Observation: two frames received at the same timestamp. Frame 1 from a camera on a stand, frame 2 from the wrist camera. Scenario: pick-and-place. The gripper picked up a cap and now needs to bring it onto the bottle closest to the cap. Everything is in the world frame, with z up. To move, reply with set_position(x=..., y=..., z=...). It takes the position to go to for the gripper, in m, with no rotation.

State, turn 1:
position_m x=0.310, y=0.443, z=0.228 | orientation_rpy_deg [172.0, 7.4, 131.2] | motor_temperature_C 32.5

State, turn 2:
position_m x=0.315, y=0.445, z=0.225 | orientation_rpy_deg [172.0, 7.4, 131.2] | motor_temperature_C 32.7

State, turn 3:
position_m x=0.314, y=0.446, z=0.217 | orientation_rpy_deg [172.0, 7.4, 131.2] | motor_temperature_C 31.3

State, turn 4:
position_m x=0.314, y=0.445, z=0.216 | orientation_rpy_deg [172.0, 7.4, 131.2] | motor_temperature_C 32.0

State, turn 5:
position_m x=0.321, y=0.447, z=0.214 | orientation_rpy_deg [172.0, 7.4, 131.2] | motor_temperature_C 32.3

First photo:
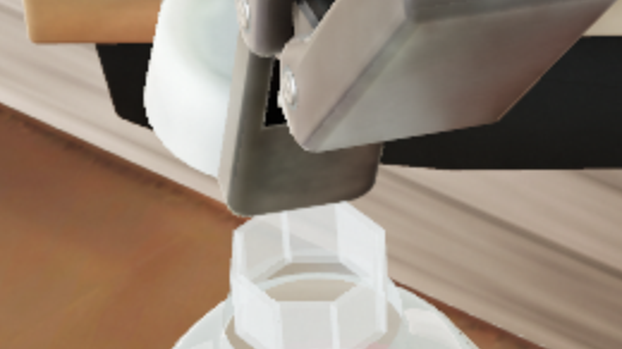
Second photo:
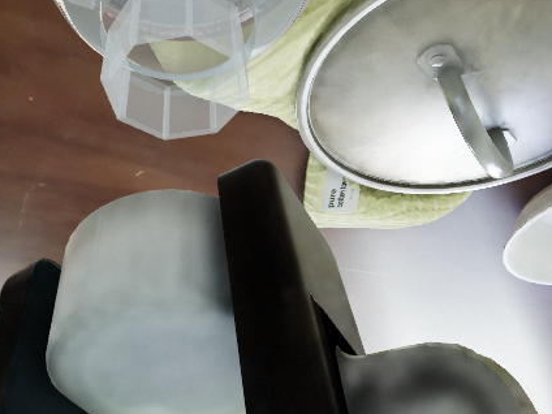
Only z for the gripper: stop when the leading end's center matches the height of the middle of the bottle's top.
set_position(x=0.321, y=0.447, z=0.185)
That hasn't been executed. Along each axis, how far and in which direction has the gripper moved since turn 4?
x=0.007, y=0.002, z=-0.002
